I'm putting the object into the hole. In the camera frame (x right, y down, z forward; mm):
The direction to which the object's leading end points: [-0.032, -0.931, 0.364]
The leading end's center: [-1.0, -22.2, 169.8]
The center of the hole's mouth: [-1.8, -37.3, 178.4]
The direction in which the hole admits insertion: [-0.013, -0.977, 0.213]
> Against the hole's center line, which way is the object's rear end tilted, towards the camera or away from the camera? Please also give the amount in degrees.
Towards, 9°
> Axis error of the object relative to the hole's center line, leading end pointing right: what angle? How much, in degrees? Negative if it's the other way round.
-1
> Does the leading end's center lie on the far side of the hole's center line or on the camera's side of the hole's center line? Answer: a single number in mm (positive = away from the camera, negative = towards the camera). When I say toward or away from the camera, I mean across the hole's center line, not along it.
-5.2
